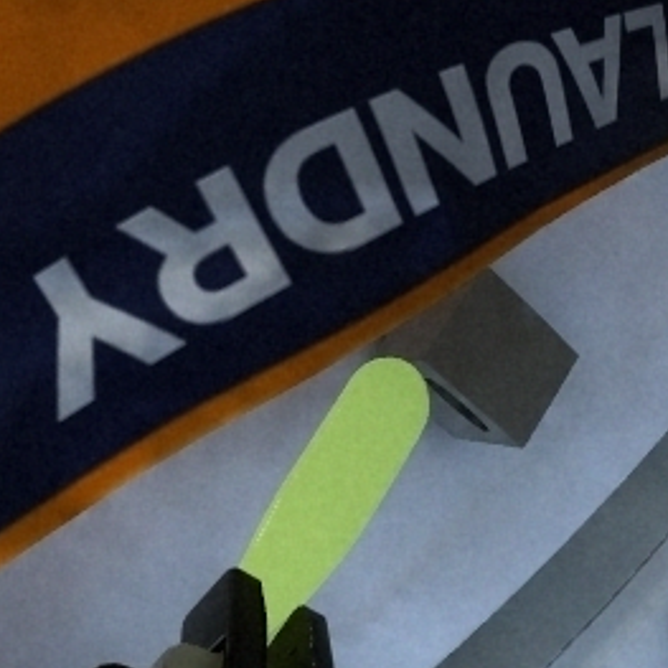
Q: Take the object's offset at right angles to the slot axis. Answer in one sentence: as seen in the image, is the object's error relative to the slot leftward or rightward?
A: Its error is leftward.
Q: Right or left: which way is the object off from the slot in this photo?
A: It's off to the left.
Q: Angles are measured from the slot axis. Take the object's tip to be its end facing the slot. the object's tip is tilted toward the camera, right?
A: no
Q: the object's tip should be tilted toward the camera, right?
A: yes
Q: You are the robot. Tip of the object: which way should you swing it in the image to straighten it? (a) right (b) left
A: a
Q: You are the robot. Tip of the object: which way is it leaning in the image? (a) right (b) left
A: b
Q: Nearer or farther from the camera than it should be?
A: nearer
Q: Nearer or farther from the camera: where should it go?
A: farther
